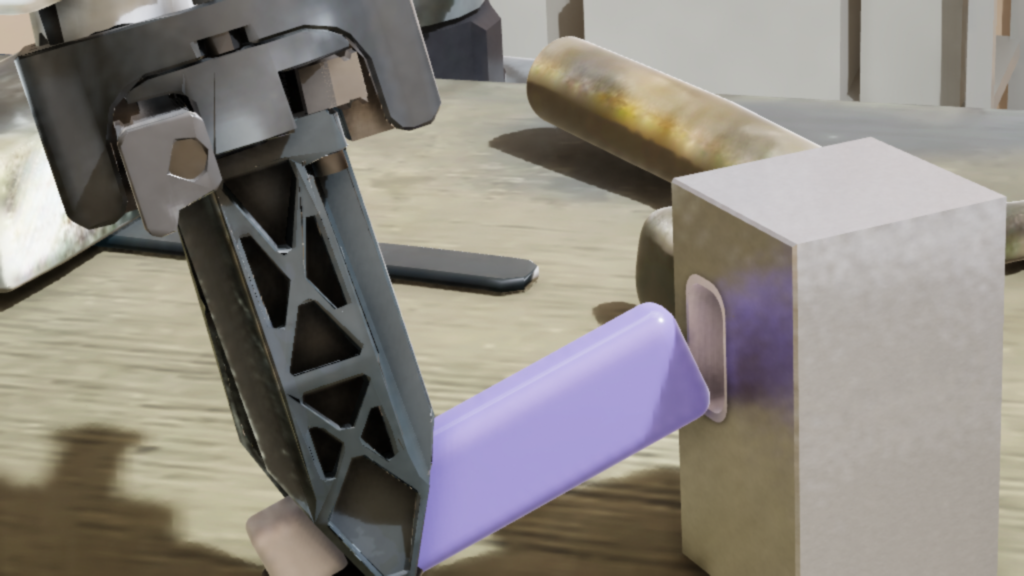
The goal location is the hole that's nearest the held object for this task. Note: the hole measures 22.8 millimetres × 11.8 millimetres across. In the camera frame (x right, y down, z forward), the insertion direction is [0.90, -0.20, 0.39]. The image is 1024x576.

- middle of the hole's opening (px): (706, 348)
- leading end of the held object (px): (688, 350)
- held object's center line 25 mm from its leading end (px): (562, 420)
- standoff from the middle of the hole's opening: 3.9 mm
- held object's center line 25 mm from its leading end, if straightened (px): (559, 382)
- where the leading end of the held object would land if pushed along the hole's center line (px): (707, 345)
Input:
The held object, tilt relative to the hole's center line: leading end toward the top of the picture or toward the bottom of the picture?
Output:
up
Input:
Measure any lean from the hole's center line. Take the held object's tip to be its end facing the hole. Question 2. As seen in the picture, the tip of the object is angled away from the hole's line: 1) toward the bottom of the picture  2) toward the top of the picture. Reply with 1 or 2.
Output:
2
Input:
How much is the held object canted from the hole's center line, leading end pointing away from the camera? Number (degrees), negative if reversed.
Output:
-17
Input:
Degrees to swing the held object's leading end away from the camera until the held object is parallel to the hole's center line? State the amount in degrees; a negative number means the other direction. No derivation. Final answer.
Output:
17
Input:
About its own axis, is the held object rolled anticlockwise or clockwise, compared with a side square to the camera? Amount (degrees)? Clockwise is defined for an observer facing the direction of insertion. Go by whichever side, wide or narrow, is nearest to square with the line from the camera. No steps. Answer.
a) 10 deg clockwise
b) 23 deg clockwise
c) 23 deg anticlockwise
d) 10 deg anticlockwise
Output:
b
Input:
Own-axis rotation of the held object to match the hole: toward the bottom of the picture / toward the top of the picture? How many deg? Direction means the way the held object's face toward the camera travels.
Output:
7 deg down
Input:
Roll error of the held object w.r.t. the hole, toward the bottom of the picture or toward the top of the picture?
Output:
up
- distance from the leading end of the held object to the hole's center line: 0.9 mm
